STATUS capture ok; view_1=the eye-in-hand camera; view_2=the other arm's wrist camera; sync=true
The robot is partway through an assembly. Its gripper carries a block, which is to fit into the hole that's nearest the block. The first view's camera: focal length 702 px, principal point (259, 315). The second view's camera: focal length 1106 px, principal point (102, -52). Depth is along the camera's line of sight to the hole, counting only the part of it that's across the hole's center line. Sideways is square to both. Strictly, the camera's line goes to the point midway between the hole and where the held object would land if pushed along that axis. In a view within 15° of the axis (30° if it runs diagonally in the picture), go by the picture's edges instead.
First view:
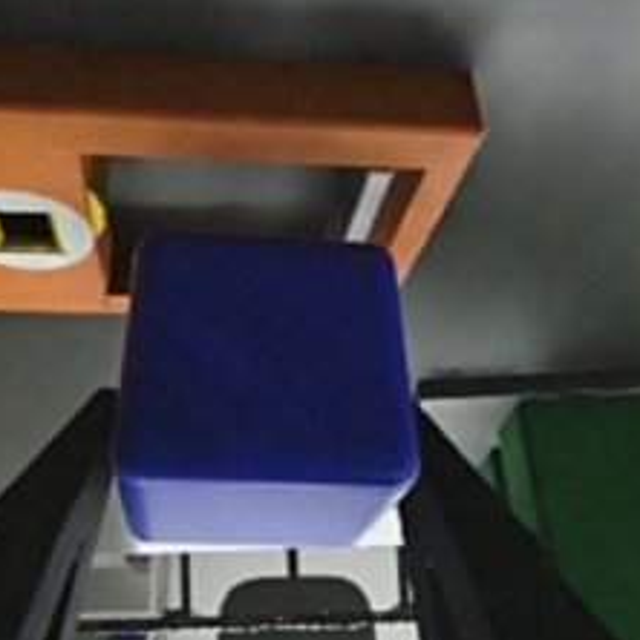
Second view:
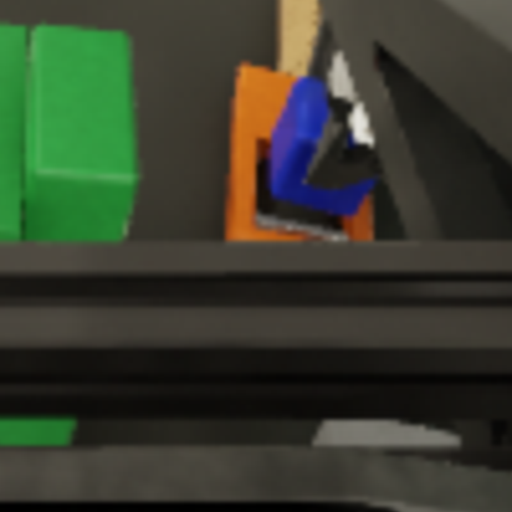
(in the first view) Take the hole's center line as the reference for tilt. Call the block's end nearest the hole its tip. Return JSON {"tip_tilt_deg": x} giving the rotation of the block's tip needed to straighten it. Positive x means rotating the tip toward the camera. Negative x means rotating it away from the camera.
{"tip_tilt_deg": 4}
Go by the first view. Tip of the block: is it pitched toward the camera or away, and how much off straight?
Away, 4°
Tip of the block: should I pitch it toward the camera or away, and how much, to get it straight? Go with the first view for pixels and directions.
Toward, 4°
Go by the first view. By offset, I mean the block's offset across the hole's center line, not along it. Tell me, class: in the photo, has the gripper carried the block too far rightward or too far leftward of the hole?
It has carried it too far rightward.
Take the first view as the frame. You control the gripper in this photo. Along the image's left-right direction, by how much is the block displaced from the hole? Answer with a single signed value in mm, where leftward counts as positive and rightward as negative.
-2 mm
